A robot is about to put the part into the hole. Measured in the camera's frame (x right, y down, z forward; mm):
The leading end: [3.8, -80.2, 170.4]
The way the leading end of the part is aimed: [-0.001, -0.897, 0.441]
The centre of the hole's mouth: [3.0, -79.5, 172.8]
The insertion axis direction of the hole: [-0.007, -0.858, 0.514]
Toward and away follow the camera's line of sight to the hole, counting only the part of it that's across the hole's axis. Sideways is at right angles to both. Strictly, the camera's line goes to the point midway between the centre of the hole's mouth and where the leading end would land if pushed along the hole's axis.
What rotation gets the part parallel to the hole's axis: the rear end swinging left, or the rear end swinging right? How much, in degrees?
right, 0.6 deg

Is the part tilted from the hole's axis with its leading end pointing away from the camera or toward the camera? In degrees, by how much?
toward, 4.7 deg

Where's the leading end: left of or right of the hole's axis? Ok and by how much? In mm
right, 0.9 mm

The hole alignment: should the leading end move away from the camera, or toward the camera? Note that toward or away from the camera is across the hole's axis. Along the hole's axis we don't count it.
away
